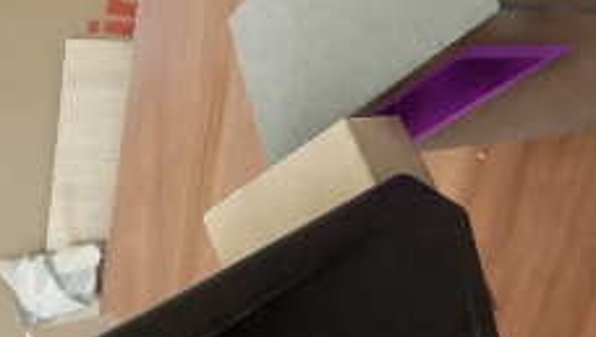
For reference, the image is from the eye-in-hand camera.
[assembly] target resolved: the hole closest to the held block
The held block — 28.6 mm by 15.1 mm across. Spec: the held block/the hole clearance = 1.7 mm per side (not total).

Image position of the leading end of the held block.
x=299, y=164

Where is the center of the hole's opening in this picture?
x=429, y=106

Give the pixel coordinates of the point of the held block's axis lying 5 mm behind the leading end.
x=314, y=196

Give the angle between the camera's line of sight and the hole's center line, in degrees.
75.3°

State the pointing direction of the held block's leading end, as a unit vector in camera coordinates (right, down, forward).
[-0.42, -0.85, 0.32]

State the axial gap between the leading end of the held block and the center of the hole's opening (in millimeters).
3.4 mm

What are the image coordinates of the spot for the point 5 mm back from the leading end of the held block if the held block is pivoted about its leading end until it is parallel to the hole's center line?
x=309, y=198

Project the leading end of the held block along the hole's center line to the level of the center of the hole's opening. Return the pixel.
x=293, y=142

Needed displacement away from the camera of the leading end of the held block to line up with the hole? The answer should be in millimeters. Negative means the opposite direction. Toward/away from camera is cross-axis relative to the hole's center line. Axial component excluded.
4.5

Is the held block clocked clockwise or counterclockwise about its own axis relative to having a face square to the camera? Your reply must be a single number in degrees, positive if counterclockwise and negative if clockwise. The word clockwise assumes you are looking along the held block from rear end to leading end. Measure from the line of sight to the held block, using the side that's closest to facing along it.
35.7

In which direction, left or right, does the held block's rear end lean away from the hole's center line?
Right

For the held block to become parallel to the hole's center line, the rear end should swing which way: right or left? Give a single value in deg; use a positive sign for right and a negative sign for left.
-8.1

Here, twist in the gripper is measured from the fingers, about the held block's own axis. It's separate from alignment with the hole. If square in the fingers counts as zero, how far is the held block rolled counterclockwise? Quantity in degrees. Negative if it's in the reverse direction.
-6.2

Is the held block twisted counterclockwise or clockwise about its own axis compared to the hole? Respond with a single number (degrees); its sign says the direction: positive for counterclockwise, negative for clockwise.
-16.1

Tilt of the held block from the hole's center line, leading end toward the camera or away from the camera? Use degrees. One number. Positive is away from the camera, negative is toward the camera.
-1.8

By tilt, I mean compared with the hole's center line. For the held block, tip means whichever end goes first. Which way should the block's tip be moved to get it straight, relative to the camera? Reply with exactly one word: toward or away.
away
